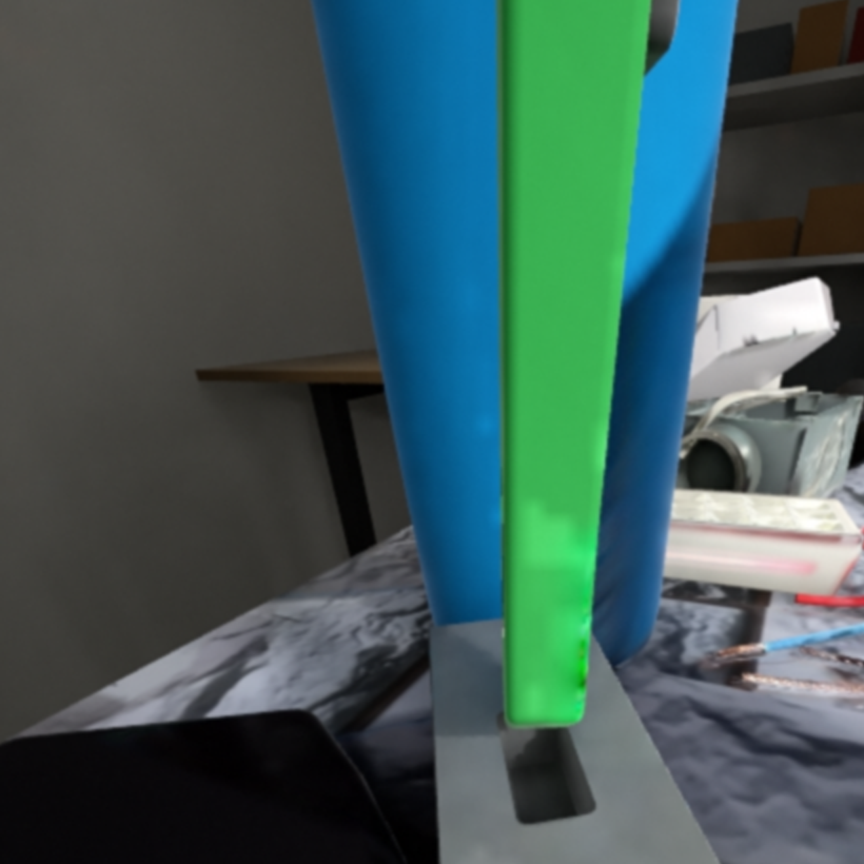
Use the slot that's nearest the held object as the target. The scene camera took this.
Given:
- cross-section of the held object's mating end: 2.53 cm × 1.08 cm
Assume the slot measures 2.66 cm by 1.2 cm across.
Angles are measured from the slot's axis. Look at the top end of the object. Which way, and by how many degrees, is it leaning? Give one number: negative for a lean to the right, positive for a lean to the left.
-4°
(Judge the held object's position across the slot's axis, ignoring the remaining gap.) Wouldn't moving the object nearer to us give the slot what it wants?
Yes
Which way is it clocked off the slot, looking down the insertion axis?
Clockwise
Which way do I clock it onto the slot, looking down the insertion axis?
Counterclockwise
